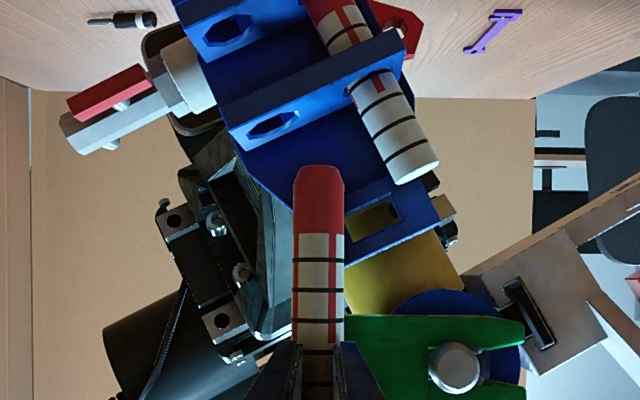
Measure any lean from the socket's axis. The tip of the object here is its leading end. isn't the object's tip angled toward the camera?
no
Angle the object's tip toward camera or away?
toward
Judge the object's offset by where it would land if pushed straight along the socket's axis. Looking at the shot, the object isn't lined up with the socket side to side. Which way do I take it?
Left
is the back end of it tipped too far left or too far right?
left
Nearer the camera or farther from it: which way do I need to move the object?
Farther from it.
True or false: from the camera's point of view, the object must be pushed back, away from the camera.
True
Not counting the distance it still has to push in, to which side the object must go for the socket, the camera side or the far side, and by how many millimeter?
To the far side, 6 mm.
